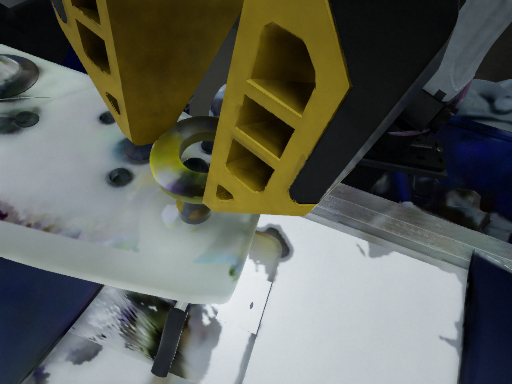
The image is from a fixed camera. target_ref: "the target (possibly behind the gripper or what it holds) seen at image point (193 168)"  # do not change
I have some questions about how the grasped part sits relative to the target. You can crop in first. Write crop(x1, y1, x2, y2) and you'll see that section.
crop(80, 70, 270, 260)
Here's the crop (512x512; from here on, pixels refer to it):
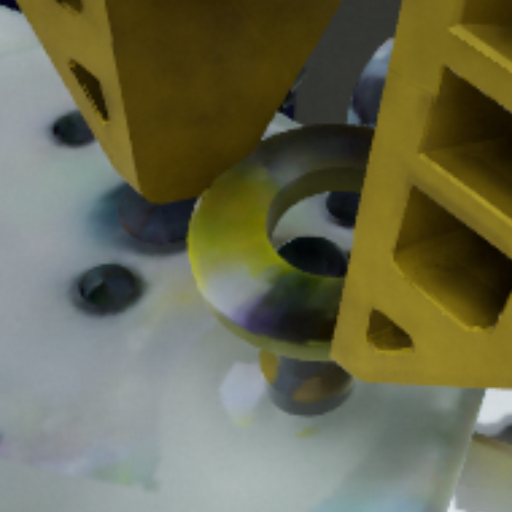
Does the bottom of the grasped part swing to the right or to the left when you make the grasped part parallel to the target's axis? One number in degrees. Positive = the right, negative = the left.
0
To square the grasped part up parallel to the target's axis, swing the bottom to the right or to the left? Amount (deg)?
0 degrees
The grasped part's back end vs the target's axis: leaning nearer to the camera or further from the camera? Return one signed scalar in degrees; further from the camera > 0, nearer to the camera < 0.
-1
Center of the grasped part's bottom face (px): x=342, y=247
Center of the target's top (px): x=305, y=264
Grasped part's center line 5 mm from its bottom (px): x=342, y=224
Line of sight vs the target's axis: 35 degrees
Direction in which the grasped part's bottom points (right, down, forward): [-0.13, 0.50, 0.86]
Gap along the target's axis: 2.3 mm
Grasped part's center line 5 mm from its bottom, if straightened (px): x=342, y=224
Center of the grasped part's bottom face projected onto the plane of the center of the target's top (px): x=342, y=258
